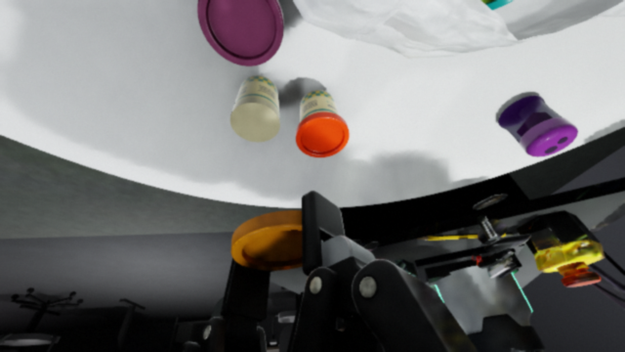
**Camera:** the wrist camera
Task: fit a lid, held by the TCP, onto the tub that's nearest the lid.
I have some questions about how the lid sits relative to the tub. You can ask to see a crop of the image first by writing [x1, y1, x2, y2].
[150, 0, 490, 340]
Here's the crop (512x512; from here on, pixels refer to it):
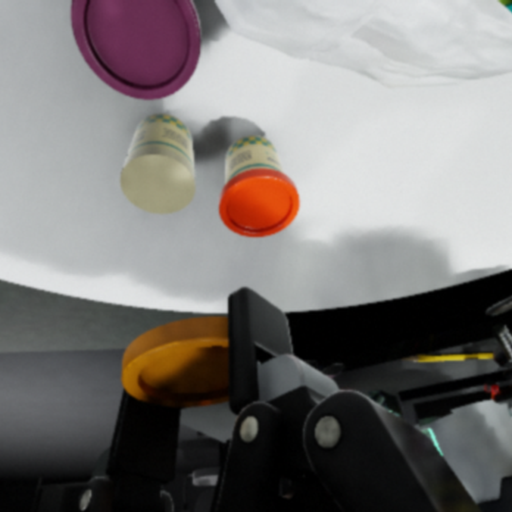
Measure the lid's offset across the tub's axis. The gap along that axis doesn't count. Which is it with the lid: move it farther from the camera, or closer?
Move it farther from the camera, 23 mm.
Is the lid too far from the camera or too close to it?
Too close to the camera, by 23 mm.
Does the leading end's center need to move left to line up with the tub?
yes
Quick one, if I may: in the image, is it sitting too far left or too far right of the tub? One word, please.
right
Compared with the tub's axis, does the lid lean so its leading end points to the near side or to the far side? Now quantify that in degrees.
2.0° to the far side
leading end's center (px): [202, 358]
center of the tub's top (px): [158, 186]
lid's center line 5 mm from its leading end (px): [203, 372]
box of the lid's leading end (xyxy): [122, 316, 275, 388]
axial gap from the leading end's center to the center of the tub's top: 117 mm
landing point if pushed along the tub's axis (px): [201, 157]
